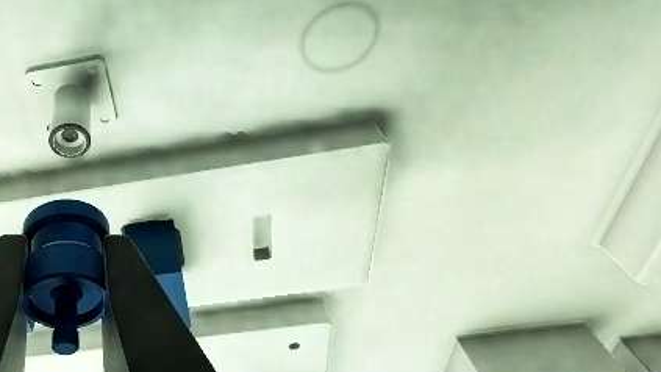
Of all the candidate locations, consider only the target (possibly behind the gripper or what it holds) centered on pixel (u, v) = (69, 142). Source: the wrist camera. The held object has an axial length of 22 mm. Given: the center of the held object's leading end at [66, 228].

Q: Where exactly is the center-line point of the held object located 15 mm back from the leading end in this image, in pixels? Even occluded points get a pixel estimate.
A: [65, 303]
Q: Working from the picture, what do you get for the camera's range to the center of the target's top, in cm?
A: 10.3 cm
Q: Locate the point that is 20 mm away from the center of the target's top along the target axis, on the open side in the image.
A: [65, 214]
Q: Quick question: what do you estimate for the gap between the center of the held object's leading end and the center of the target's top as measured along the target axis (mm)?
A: 20.0
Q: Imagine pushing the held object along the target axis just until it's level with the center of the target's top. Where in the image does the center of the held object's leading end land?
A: [69, 155]
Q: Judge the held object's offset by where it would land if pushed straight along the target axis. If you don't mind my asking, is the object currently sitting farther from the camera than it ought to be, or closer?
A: farther
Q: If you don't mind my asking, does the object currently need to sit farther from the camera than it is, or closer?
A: closer
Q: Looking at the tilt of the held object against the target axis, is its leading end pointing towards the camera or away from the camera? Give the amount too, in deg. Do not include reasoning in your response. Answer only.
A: 0 degrees
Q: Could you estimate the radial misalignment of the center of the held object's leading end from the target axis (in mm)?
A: 3.4
